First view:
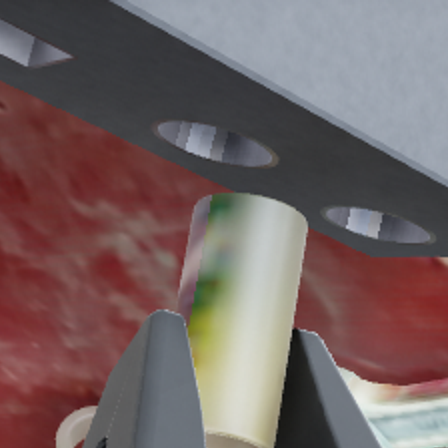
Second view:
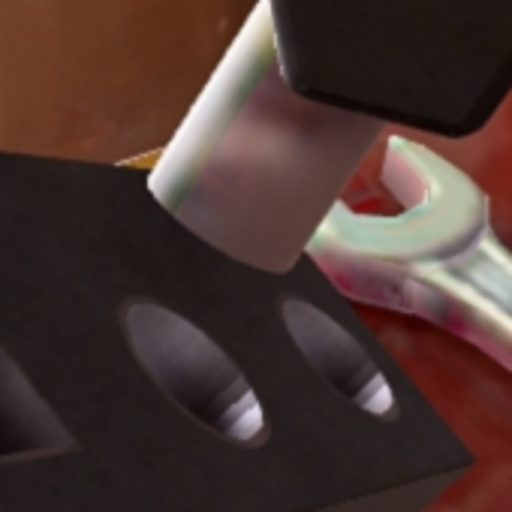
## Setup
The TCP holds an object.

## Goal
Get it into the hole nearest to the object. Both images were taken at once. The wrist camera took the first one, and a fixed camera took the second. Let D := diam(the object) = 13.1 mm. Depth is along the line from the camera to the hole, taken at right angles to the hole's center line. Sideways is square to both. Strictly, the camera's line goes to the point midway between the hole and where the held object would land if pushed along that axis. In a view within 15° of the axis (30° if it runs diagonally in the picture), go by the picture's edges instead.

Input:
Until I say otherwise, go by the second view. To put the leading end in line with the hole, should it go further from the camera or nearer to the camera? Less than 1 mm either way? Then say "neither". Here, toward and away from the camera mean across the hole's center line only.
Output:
Nearer
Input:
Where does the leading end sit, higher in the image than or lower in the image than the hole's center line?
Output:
Higher
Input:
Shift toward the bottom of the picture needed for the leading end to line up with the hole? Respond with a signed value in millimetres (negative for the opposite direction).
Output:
6.8
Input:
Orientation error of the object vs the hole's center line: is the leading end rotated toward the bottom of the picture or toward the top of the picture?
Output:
Down
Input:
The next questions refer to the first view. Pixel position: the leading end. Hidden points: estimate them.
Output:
(250, 217)
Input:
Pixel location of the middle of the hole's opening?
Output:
(214, 144)
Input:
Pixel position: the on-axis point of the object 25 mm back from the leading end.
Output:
(215, 427)
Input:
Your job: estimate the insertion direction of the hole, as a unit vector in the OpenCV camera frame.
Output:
[0.25, -0.96, 0.12]
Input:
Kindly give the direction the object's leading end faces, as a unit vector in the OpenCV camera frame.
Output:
[0.15, -0.94, 0.29]
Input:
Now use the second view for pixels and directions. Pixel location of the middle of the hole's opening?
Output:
(196, 370)
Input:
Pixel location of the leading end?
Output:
(219, 223)
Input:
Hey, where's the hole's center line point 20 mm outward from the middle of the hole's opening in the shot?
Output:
(373, 196)
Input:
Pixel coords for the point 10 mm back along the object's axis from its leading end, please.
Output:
(287, 118)
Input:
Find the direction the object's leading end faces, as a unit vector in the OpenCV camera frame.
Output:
[-0.56, 0.77, 0.30]
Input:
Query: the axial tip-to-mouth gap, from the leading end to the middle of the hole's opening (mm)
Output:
8.5 mm
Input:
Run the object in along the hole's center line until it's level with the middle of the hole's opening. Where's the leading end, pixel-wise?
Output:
(148, 294)
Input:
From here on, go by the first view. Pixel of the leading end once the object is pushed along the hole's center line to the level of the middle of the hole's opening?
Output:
(269, 147)
